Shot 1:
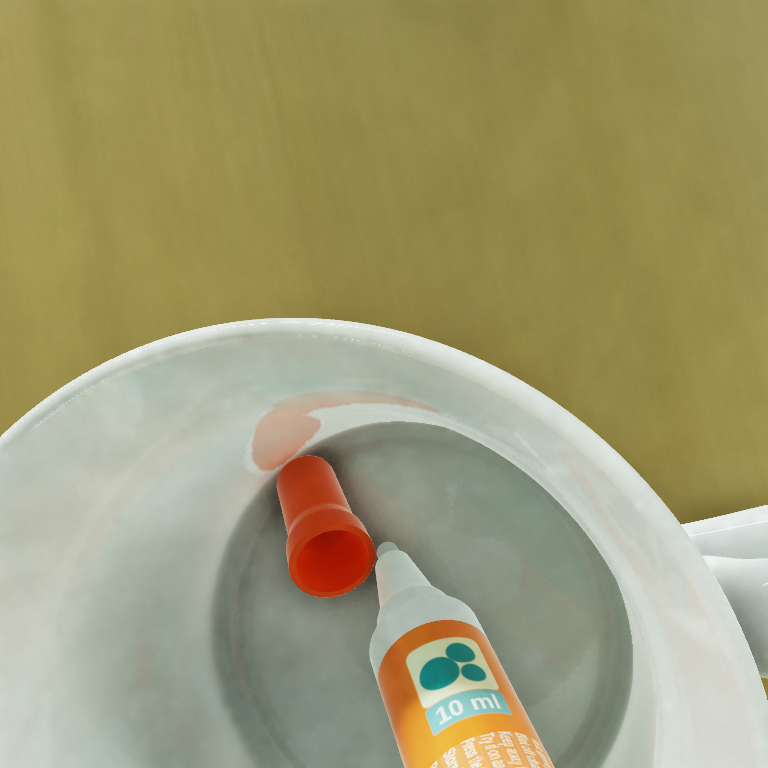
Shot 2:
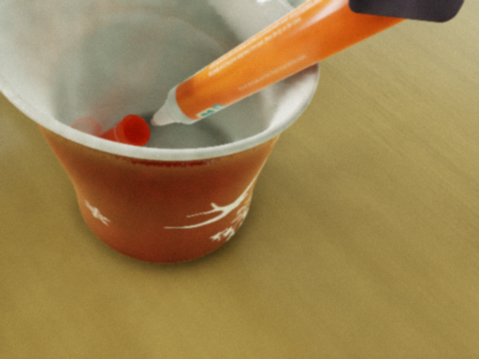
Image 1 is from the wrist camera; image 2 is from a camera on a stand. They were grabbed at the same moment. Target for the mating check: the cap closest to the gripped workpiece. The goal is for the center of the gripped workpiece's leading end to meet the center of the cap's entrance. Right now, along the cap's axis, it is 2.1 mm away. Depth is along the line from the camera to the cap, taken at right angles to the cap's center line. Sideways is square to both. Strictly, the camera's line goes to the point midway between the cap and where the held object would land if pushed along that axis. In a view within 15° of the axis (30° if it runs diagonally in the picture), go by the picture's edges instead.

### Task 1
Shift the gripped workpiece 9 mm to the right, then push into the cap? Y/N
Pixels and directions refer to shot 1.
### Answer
No. That move goes the wrong way. Tilt the gripped workpiece's back end 3 deg further from the camera, pivoting on its leading end. Shift the gripped workpiece 9 mm to the left. Then guide it straight in.
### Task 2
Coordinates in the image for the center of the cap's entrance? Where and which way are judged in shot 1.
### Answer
(332, 561)
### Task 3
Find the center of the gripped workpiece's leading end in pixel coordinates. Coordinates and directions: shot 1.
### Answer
(385, 548)
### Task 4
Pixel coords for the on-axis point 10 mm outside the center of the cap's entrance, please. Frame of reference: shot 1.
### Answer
(345, 598)
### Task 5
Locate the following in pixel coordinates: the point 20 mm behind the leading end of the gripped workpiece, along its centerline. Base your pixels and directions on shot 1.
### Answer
(416, 621)
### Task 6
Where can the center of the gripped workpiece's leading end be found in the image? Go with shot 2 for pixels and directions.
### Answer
(153, 122)
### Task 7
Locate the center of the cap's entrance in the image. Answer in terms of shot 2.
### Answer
(136, 130)
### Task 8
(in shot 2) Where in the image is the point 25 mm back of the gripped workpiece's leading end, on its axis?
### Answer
(184, 105)
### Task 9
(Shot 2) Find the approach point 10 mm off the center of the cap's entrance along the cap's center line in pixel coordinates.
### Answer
(148, 124)
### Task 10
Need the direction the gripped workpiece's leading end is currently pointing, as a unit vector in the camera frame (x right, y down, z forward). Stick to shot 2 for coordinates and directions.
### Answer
[-0.73, 0.17, 0.66]
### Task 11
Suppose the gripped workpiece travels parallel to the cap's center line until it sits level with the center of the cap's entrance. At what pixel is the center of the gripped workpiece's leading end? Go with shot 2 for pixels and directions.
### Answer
(150, 123)
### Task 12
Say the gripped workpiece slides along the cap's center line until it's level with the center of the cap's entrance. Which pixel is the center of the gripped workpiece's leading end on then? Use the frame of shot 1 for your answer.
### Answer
(382, 541)
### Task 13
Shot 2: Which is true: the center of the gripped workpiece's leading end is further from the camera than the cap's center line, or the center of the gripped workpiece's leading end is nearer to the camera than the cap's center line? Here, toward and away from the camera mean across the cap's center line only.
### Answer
further
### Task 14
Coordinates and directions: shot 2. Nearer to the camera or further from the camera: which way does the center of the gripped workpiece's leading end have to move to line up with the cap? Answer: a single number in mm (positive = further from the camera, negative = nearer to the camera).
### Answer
-9
